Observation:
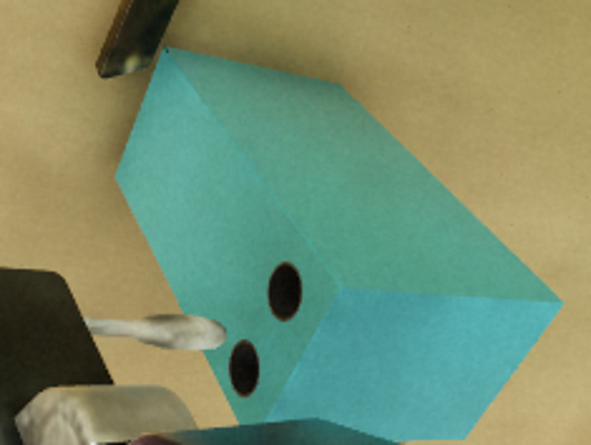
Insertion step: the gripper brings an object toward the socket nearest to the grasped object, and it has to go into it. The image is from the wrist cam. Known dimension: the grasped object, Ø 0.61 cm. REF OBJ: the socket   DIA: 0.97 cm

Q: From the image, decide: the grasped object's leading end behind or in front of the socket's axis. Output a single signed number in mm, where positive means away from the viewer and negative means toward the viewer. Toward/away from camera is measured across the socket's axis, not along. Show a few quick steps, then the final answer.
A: Leading end at (222, 334), socket at (243, 368)
Gap along the axis ≈ 6.2 mm
Pushed straight in, it lands at (250, 335)
Its miss has a component of 6.4 px toward the viewer
Scale that way ≈ 2.9 px/mm
Offset = 6.4 / 2.9 = 2.2 mm
So: -2.2
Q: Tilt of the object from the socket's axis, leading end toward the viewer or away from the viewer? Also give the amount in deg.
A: away, 15°
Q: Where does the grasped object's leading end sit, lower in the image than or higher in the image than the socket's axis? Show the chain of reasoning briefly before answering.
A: Leading end at (222, 334), socket at (243, 368)
Gap along the axis ≈ 6.2 mm
Pushed straight in, it lands at (250, 335)
Its miss has a component of 32.9 px toward the top of the picture
Scale that way ≈ 5.36 px/mm
Offset = 32.9 / 5.36 = 6.1 mm
So: higher
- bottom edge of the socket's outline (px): (243, 394)
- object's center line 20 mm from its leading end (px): (141, 329)
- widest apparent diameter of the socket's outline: 52 px
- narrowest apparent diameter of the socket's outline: 28 px
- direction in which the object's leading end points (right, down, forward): [0.72, 0.16, 0.68]
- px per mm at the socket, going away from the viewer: 2.9
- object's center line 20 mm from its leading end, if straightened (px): (125, 331)
